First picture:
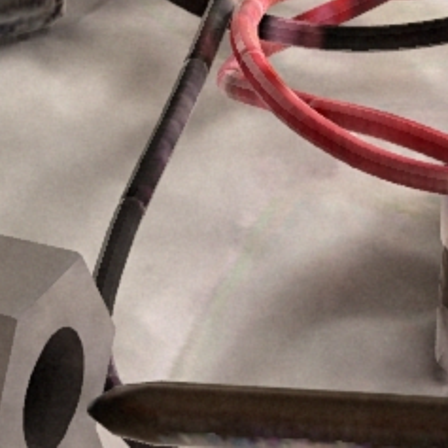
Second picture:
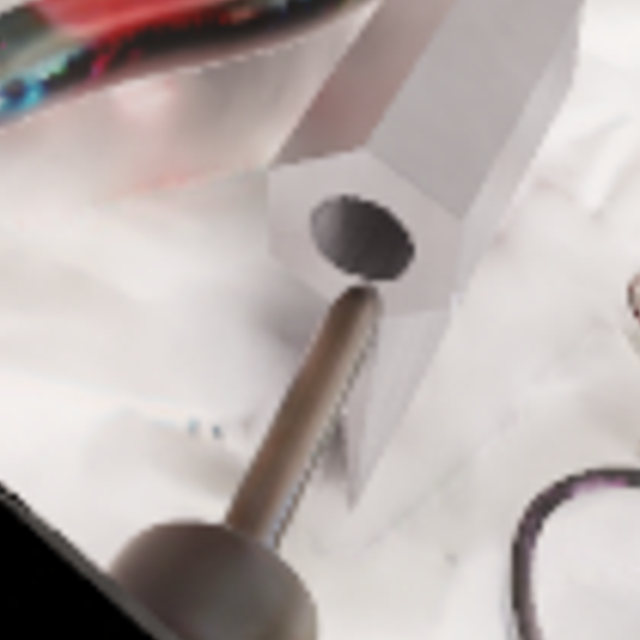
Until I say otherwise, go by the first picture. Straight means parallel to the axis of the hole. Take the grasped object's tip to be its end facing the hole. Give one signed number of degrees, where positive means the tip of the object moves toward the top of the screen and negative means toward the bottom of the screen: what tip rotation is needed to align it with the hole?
8
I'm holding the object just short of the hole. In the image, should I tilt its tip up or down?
Up
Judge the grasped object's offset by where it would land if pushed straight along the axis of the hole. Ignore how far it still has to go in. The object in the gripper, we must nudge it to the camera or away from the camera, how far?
To the camera, 5.6 mm.
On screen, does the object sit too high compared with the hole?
No
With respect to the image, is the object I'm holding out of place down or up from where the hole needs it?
down
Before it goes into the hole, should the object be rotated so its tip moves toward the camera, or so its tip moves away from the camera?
It should be rotated so its tip moves toward the camera.
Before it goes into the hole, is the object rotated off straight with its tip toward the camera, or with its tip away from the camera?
It's rotated with its tip away from the camera.
